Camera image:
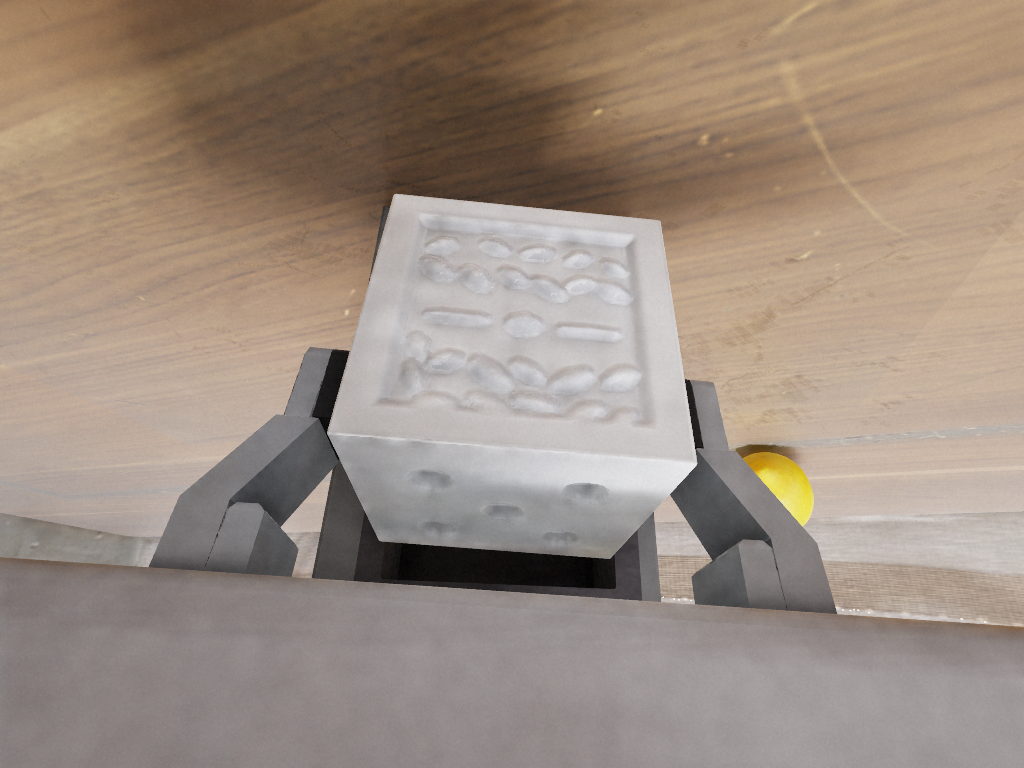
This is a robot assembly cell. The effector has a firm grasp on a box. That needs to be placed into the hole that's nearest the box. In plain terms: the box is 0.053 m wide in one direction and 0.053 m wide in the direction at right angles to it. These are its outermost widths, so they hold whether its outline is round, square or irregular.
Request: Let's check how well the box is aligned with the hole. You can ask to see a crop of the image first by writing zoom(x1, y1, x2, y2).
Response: zoom(230, 210, 700, 680)
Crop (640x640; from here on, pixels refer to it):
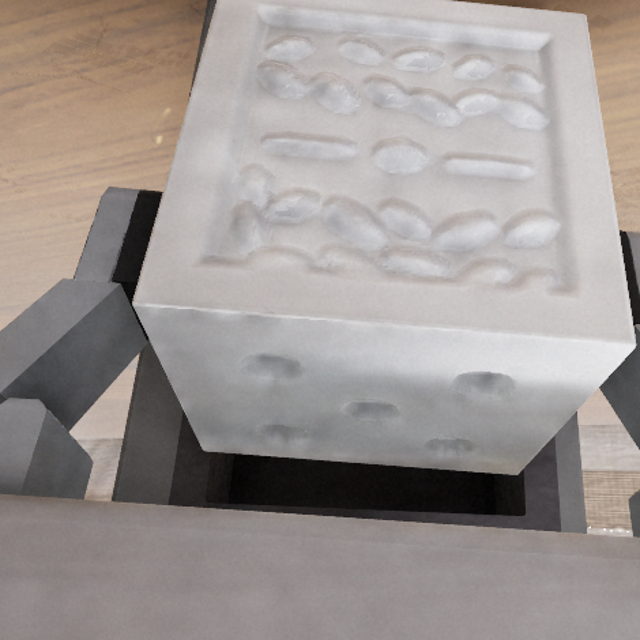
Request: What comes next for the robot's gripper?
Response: Swing the box's tail end 7 degrees toward the viewer, pivoting on its leading end. Shift the box 2.7 mm toward the viewer. Then push it straight in.
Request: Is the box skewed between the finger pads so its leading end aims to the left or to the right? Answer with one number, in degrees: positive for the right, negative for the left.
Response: 0
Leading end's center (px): [371, 320]
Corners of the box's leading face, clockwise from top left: [252, 194], [506, 216], [518, 476], [201, 451]
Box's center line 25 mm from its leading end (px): [381, 250]
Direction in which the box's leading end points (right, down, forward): [-0.08, 0.54, 0.84]
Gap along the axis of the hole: 11.8 mm
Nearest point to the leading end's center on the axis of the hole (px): [376, 335]
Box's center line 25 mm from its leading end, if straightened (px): [378, 267]
